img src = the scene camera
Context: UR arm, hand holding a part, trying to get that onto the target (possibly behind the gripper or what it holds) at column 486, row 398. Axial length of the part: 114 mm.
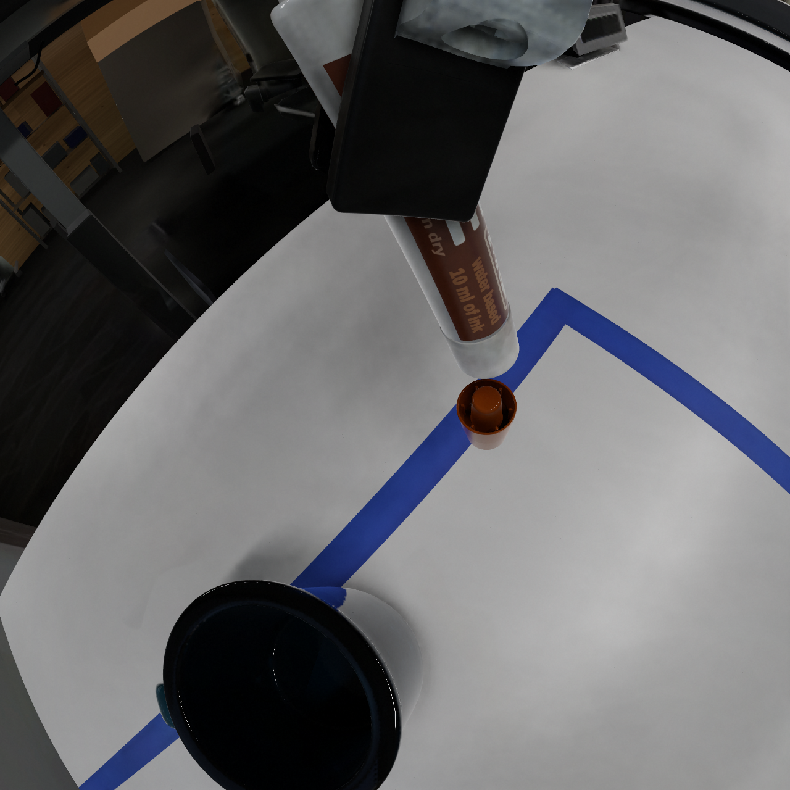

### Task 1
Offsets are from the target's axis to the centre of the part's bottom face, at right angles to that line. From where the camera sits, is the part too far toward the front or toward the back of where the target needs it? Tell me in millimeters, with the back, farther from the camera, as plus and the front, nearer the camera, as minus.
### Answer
+8.2 mm
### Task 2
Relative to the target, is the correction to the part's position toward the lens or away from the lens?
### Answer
Toward the lens
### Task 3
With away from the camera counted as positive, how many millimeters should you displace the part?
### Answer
-8.2 mm
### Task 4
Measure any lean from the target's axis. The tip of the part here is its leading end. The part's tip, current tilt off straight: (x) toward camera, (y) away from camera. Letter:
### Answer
x
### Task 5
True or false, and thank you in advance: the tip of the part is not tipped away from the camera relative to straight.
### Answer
True
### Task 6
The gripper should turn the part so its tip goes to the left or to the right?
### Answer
So the tip goes to the left.
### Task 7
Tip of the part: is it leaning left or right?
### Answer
Right.
